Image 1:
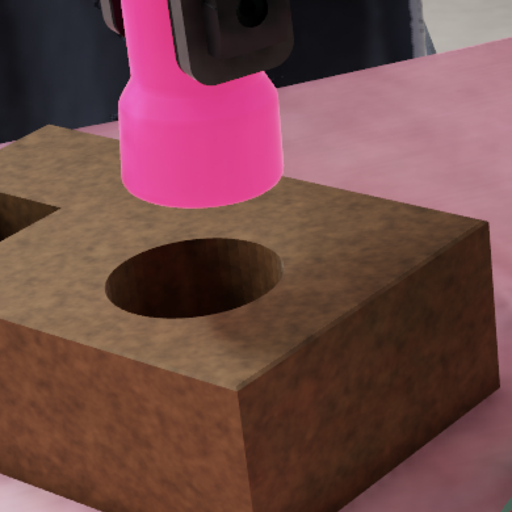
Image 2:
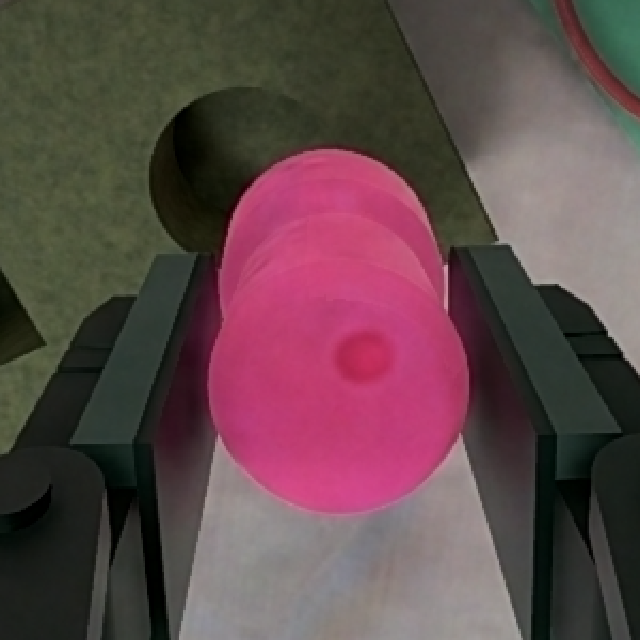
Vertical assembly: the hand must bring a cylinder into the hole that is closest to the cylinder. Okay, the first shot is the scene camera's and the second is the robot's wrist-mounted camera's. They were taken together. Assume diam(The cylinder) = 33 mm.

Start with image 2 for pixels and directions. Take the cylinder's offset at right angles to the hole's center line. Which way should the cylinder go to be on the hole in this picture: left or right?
left
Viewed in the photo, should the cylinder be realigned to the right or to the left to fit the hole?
Left
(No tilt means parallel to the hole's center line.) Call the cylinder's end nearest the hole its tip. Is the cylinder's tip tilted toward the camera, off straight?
No.
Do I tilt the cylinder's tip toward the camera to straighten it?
Yes.
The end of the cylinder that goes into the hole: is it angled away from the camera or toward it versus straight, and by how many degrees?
Away from the camera, 4°
